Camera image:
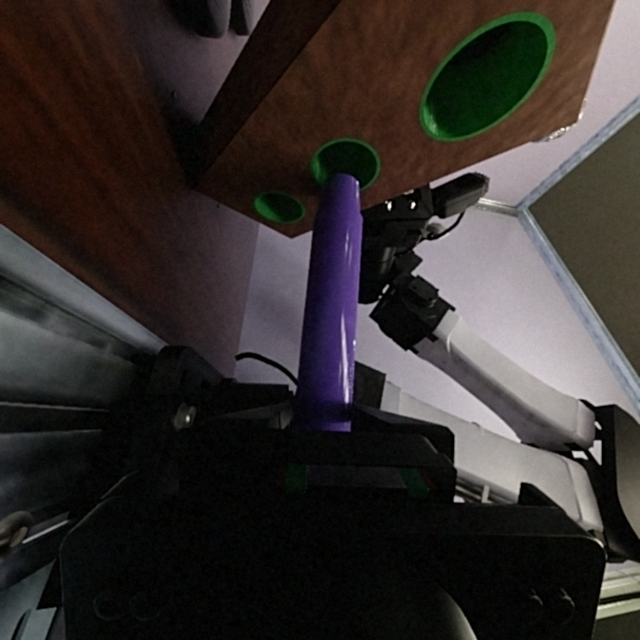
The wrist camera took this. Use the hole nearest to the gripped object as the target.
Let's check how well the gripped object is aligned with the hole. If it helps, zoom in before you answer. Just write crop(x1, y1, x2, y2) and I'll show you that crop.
crop(200, 80, 490, 370)
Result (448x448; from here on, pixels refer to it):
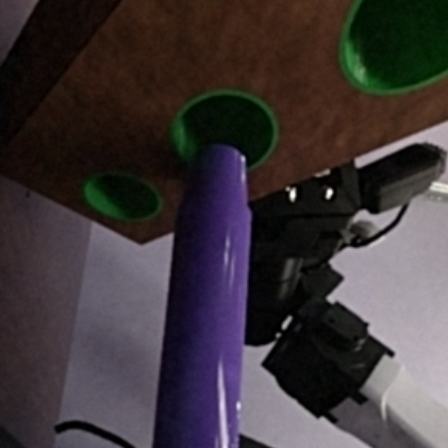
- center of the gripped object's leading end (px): (217, 164)
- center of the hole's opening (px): (223, 140)
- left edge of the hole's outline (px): (175, 139)
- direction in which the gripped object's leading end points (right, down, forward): [0.08, -0.99, 0.07]
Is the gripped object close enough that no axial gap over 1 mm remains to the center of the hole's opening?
yes
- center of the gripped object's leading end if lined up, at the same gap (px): (223, 142)
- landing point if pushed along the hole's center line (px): (217, 162)
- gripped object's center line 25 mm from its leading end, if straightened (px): (213, 221)
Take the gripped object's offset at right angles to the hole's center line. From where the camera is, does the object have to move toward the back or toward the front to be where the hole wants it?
front
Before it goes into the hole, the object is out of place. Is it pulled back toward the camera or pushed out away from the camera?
Pushed out
